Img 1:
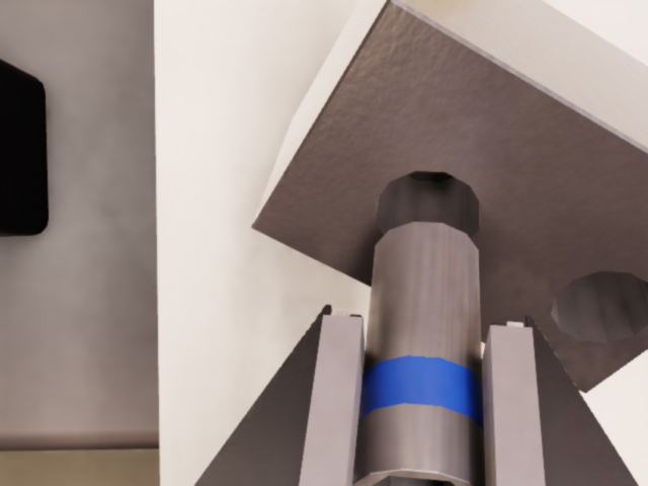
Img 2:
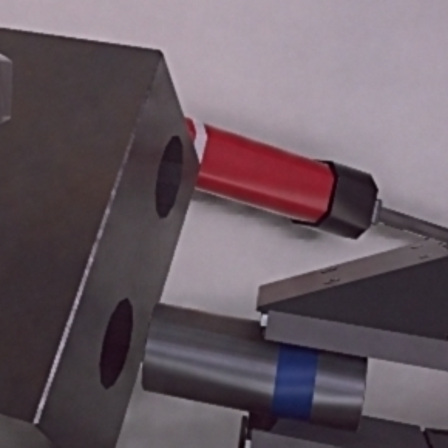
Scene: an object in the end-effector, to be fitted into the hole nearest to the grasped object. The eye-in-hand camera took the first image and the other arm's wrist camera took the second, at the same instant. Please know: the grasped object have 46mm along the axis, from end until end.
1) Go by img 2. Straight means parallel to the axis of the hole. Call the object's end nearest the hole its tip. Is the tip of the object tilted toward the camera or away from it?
toward
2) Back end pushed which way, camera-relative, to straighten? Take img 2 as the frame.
Toward the camera.
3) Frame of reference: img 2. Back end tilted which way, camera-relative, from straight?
Away from the camera.
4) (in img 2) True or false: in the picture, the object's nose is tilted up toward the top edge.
False
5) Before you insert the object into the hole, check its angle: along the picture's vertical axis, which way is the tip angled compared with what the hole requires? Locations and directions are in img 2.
Down
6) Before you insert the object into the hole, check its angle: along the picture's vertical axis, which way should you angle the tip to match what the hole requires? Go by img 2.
Up
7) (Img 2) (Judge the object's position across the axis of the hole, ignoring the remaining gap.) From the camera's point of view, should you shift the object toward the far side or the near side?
The near side
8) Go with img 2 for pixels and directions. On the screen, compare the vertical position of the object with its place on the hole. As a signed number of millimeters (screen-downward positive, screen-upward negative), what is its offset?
-1.3 mm
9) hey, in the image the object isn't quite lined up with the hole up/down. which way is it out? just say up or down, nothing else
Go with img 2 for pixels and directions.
up
